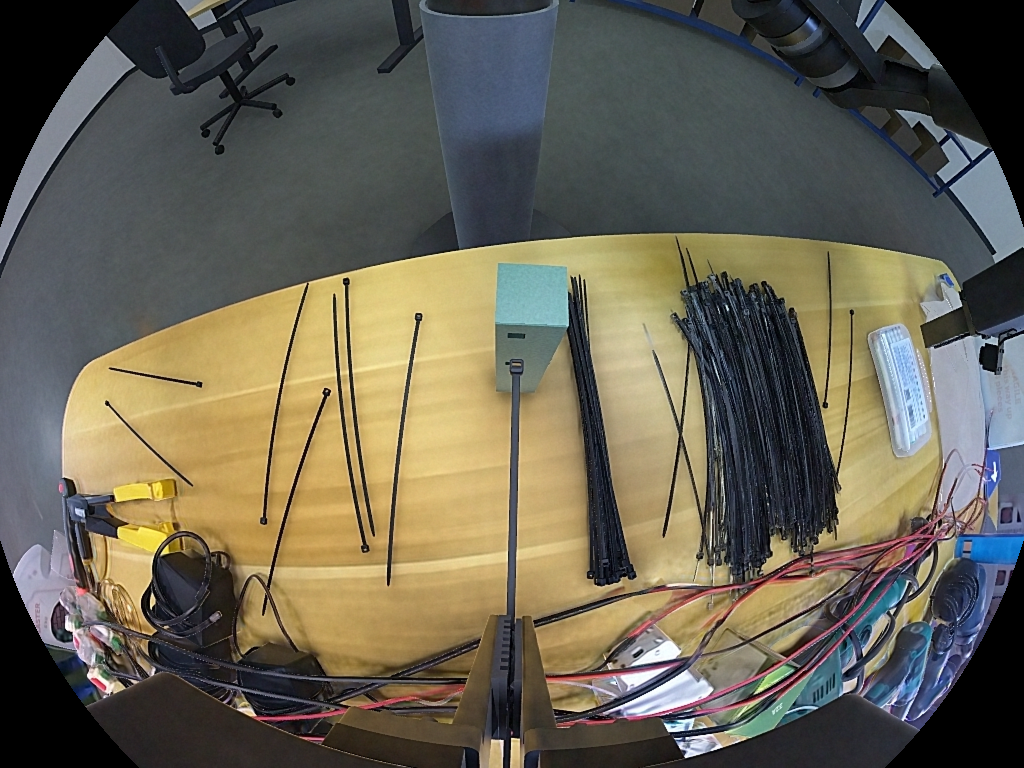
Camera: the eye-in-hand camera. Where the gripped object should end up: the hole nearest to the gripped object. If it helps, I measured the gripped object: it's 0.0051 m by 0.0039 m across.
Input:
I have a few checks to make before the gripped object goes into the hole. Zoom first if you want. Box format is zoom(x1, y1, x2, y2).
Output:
zoom(440, 260, 590, 410)
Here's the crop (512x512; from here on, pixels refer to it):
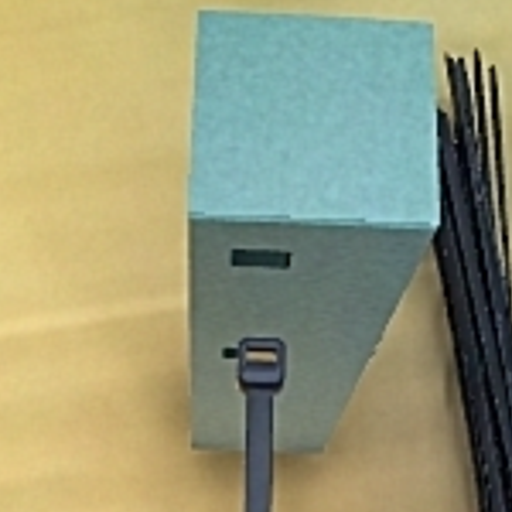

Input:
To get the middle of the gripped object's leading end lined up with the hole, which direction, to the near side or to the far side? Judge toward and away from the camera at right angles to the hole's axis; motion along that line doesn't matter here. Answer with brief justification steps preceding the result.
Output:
Leading end at [261, 342], hole at [260, 259]
Gap along the axis ≈ 12.2 mm
Pushed straight in, it lands at [263, 237]
Its miss has a component of 21.4 px to the near side
Scale that way ≈ 3.08 px/mm
Offset = 21.4 / 3.08 = 6.9 mm
Answer: far side

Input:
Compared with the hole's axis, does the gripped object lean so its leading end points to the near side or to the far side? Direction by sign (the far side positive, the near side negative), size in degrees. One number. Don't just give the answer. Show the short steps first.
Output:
If it were straight, the gripped object would be seen about 74° from end-on
It's seen about 68° from end-on
Its rear end leans 74 - 68 = 6° to the near side, so its leading end points to the far side
Answer: 6

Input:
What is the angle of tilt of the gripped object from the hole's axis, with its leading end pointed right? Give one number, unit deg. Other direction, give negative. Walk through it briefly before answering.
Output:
Leading end at [261, 342]
10 mm back along its center line: [259, 430]
If it were straight, that would be at [259, 433]
The difference has a component of 0.5 px right
At about 9.46 px/mm, that's 0.5 / 9.46 = 0.1 mm
Its rear end leans asin(0.1 / 10) = 1° that way, so its leading end points left
Answer: -1

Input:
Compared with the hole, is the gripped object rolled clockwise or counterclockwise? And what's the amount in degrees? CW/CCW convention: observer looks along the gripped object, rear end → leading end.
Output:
Can't tell exactly from this view: probably between 6° clockwise and 28° counterclockwise. A closer look or another angle would help.
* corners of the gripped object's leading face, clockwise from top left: [238, 335], [285, 336], [283, 350], [237, 348]
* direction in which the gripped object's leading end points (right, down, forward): [0.02, -0.95, 0.32]
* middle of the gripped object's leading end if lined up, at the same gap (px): [257, 359]
